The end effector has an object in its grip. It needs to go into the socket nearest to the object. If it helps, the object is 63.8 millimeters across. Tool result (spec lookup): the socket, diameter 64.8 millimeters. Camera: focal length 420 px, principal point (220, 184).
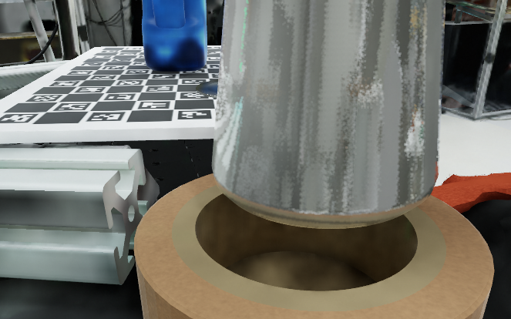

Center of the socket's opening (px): (301, 222)
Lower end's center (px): (317, 182)
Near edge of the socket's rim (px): (295, 289)
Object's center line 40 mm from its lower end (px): (323, 44)
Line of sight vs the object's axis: 64.7 degrees
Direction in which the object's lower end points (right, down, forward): [0.06, 0.90, 0.43]
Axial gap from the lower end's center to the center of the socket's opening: 1.10 cm
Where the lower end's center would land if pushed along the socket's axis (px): (315, 214)
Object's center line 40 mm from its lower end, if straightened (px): (326, 43)
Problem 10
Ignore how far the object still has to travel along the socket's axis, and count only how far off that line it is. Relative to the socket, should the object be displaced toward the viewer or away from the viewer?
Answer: Toward the viewer
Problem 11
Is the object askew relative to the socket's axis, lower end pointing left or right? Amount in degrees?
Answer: Right, 1.3 degrees
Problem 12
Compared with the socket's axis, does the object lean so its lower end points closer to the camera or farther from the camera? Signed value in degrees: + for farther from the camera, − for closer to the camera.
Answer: 1.5
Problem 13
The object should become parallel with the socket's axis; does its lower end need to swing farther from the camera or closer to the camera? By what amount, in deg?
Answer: Closer, 1.5 degrees
